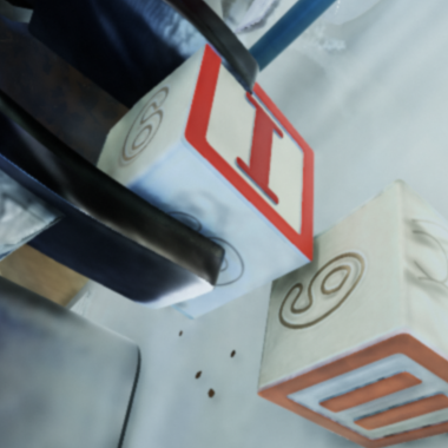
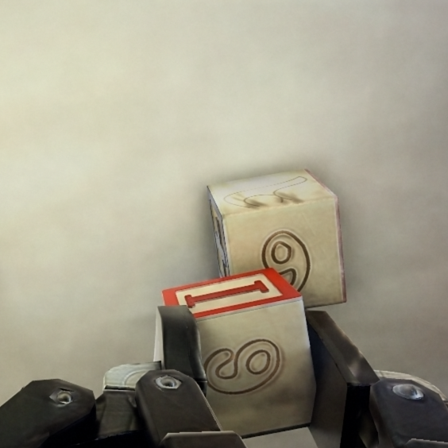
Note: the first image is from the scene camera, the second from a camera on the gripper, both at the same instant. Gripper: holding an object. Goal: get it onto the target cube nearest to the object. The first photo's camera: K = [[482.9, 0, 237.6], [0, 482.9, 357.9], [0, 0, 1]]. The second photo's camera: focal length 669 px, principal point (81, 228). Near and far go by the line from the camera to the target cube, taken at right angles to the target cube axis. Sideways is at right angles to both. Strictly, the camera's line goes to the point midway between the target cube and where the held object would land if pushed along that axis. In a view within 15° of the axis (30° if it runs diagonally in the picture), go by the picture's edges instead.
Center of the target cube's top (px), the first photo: (324, 289)
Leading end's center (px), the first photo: (252, 238)
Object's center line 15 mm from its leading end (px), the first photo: (199, 191)
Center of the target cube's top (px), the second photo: (285, 260)
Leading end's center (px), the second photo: (226, 333)
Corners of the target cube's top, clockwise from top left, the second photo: (220, 215), (339, 195), (347, 304), (234, 320)
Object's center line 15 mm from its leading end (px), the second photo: (236, 352)
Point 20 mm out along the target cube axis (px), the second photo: (306, 290)
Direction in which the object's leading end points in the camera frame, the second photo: [0.04, -0.16, 0.99]
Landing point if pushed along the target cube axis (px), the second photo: (223, 323)
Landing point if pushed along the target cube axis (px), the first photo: (273, 252)

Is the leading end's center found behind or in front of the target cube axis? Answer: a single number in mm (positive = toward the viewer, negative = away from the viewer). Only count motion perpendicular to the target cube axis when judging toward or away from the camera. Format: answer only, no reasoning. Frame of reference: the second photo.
-9

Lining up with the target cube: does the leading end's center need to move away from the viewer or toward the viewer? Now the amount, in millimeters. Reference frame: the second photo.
9 mm toward

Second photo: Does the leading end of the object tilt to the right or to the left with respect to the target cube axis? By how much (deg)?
4 degrees left

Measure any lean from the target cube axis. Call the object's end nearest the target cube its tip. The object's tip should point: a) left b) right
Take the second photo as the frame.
b

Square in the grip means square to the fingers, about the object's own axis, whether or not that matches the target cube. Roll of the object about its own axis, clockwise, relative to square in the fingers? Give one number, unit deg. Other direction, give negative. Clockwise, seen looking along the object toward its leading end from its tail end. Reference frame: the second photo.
-13

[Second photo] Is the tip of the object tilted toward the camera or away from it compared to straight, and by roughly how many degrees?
Away from the camera, 7°

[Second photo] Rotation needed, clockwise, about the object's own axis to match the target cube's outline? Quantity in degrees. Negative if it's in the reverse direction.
2

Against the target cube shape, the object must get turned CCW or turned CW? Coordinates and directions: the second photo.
CW
